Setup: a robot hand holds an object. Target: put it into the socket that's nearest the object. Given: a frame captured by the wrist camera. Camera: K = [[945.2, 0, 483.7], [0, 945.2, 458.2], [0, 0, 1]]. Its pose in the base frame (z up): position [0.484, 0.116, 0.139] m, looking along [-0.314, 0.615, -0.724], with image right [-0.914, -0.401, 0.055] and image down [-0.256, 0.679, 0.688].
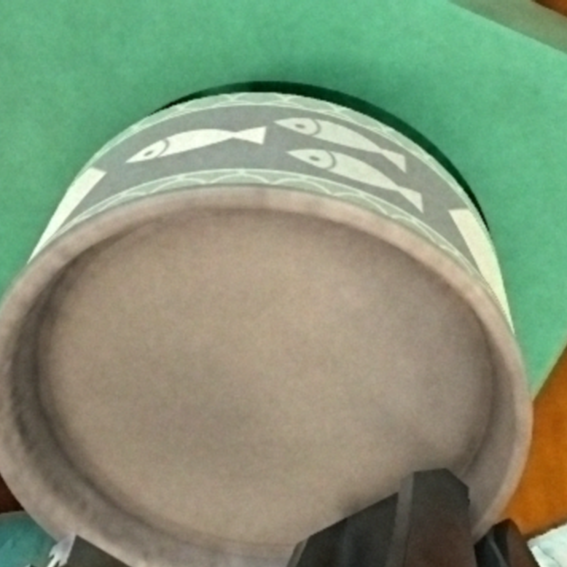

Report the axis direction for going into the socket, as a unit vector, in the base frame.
[0.00, 0.00, -1.00]

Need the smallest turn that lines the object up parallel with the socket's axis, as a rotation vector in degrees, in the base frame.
[-4, 1, 0]

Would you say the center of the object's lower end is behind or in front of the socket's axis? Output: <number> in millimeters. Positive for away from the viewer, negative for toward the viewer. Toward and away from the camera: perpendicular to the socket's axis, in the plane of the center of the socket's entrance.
-6

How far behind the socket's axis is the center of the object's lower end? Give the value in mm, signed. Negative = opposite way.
-6

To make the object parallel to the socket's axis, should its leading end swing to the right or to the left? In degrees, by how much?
right, 2 degrees

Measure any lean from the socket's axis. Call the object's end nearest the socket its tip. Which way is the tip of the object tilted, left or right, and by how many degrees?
Left, 2 degrees

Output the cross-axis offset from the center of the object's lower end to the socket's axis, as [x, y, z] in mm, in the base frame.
[-1.7, 5.9, 0.0]

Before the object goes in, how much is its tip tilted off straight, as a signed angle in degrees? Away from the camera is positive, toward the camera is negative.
+4°

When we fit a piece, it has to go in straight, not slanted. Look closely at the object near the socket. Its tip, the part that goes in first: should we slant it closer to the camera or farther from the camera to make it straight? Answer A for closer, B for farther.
A

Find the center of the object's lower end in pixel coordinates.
(283, 314)

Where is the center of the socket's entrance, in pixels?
(294, 283)

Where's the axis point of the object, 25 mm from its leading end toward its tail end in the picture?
(271, 418)

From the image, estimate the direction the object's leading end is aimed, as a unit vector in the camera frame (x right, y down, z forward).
[-0.10, -0.65, 0.76]

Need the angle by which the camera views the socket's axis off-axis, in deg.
34 degrees

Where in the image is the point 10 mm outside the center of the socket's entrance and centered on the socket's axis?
(288, 317)

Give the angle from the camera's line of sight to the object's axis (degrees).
32 degrees

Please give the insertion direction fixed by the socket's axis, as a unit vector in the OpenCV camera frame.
[-0.06, -0.69, 0.72]

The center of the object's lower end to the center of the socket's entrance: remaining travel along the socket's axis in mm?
18 mm

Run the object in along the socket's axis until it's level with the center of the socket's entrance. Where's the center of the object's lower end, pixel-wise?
(294, 250)
